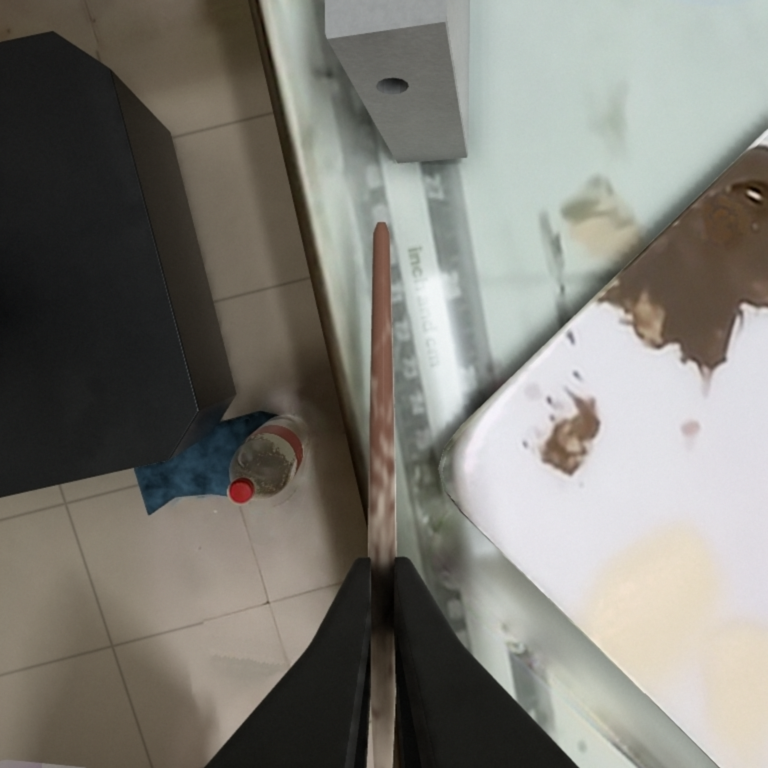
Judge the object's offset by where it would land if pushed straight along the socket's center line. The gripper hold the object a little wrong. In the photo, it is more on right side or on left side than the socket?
Left side
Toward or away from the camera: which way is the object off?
Away from the camera
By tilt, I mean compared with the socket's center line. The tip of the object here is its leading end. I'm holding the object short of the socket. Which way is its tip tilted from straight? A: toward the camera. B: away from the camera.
A
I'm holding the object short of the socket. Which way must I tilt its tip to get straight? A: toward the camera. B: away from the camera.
B
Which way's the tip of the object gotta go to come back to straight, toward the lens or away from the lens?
Away
